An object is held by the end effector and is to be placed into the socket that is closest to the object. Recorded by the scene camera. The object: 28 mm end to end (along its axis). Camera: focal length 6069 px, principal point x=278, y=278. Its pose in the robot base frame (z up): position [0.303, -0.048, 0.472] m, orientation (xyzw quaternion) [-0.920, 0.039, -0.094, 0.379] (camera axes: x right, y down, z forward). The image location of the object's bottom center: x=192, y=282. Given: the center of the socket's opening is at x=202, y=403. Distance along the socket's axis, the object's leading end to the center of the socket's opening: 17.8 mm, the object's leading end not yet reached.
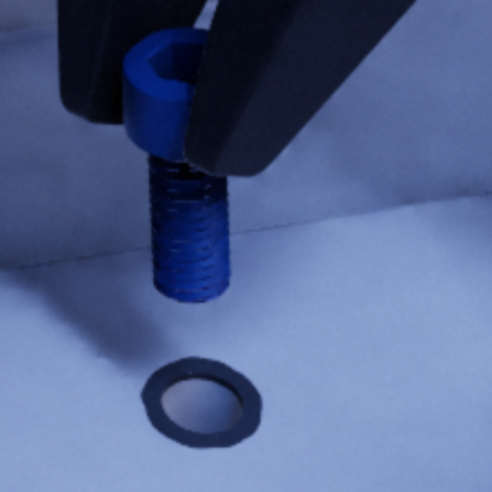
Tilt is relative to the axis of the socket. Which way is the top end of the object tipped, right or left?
It's tipped left.
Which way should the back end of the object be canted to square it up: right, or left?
It should be canted right.
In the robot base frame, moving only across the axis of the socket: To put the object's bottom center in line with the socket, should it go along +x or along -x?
+x
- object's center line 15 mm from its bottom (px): x=187, y=166
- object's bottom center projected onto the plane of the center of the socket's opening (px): x=169, y=400
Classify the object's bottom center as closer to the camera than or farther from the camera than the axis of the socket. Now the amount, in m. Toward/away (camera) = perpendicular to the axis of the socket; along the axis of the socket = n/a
0.0005 m closer
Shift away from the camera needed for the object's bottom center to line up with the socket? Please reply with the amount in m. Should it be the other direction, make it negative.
0.0005
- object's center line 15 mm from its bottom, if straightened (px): x=211, y=178
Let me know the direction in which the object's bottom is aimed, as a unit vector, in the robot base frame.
[0.14, -0.14, -0.98]
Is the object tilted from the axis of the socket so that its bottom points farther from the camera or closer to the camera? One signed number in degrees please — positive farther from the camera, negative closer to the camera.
-5.5
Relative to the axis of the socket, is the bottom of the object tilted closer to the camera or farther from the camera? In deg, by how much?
5.5° closer
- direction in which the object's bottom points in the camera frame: [0.02, 0.79, 0.62]
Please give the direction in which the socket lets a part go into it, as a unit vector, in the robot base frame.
[0.00, 0.00, -1.00]
